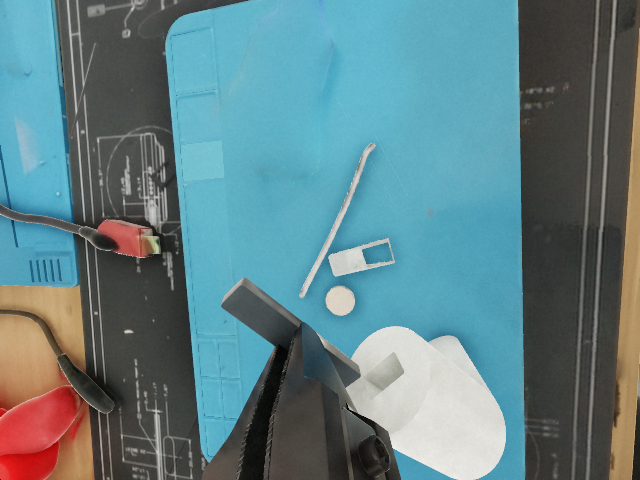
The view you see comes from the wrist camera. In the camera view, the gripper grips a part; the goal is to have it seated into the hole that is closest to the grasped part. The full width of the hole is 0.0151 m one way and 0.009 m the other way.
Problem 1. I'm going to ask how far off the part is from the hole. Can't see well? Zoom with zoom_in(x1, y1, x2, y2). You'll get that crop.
zoom_in(260, 280, 440, 460)
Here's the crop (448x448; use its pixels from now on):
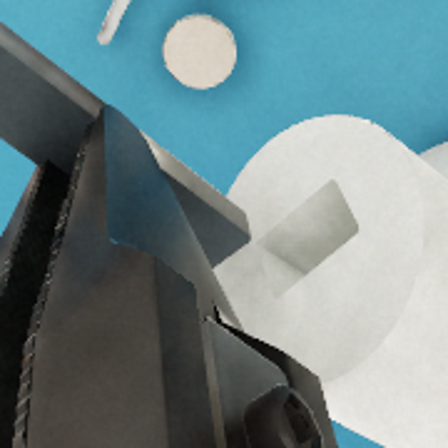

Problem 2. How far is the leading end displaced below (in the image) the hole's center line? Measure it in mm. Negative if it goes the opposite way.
+6.6

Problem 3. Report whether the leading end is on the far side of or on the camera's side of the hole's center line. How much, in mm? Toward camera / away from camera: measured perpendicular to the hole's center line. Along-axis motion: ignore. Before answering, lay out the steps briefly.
Leading end at (223, 248), hole at (305, 237)
Gap along the axis ≈ 7.4 mm
Pushed straight in, it lands at (259, 269)
Its miss has a component of 26.9 px away from the camera
Scale that way ≈ 5.71 px/mm
Offset = 26.9 / 5.71 = 4.7 mm
So: far side, 4.7 mm

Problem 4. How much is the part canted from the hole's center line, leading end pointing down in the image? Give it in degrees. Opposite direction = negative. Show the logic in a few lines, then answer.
Leading end at (223, 248)
30 mm back along its center line: (57, 124)
If it were straight, that would be at (51, 144)
The difference has a component of 20.4 px up in the image
At about 9.0 px/mm, that's 20.4 / 9.0 = 2.3 mm
Its rear end leans asin(2.3 / 30) = 4° that way, so its leading end points down in the image
So: +4

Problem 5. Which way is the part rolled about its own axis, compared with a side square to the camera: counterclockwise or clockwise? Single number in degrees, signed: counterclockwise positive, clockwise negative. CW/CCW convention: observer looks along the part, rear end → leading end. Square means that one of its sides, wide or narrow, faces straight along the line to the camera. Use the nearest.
-34

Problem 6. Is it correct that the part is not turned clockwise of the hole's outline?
No

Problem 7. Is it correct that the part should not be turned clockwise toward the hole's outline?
Yes

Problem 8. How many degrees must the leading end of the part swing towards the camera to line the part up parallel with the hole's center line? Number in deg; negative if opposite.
-3

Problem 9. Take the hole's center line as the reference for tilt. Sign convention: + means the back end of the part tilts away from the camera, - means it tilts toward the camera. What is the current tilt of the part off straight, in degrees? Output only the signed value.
+3

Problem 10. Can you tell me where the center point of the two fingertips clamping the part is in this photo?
(93, 126)

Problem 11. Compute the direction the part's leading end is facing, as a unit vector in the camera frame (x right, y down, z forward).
[0.69, 0.64, 0.33]
